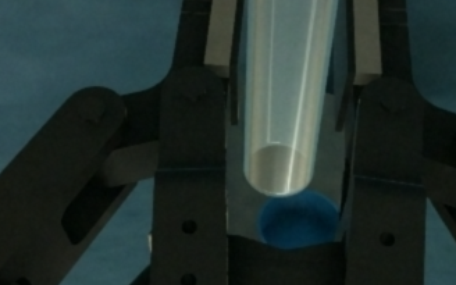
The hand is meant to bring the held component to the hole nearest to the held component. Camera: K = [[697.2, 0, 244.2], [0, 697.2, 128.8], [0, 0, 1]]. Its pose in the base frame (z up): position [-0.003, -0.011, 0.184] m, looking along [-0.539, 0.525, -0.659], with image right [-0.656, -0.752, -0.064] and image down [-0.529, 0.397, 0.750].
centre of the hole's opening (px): (301, 224)
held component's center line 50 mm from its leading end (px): (289, 45)
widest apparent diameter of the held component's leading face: 70 px
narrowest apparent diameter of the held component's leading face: 55 px
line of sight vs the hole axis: 34 deg
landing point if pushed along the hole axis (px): (276, 189)
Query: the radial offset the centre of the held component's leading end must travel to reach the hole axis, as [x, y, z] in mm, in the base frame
[-5.2, -5.8, 12.6]
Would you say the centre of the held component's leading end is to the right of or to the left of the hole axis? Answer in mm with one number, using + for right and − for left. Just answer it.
-8.6
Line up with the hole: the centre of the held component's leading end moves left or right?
right
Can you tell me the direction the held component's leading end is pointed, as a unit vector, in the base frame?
[-0.74, 0.67, 0.01]
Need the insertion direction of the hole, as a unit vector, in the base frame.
[-0.74, 0.67, 0.00]
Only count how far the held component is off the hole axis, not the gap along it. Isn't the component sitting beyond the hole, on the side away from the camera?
Yes
